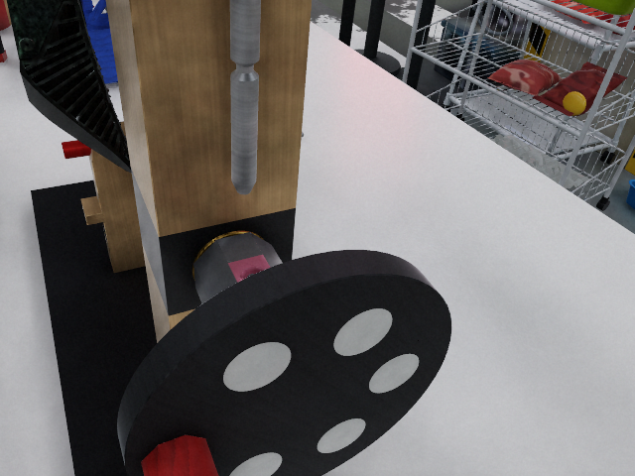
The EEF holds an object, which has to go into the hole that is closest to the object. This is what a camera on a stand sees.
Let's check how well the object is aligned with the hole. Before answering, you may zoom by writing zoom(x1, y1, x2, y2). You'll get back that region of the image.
zoom(110, 90, 410, 390)
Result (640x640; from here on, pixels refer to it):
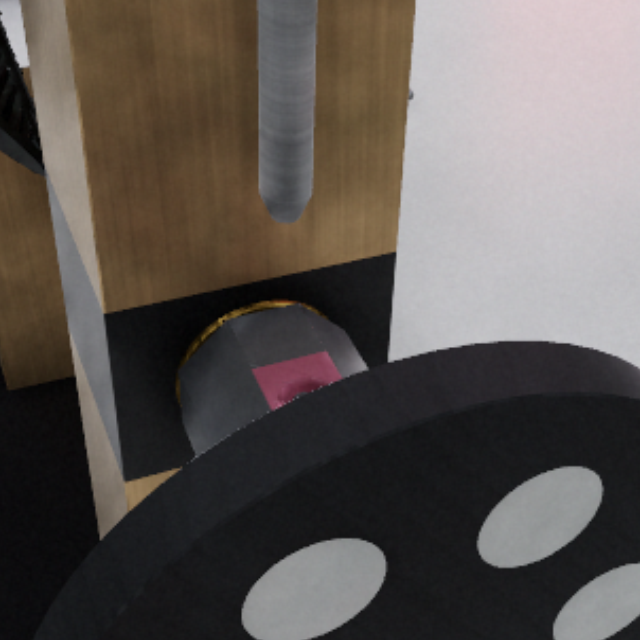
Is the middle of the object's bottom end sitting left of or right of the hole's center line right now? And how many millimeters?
Left, 3 mm
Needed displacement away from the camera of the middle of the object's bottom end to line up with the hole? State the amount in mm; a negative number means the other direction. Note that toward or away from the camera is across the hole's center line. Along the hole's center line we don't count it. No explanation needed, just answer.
2
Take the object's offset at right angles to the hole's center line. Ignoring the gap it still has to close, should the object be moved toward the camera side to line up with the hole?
No
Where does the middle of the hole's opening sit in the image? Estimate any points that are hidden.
(310, 398)
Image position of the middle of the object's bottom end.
(285, 216)
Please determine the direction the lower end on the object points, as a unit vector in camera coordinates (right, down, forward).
[-0.09, 0.76, 0.64]
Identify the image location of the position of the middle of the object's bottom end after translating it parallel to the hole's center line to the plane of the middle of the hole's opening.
(285, 408)
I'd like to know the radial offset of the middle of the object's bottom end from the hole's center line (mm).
4 mm
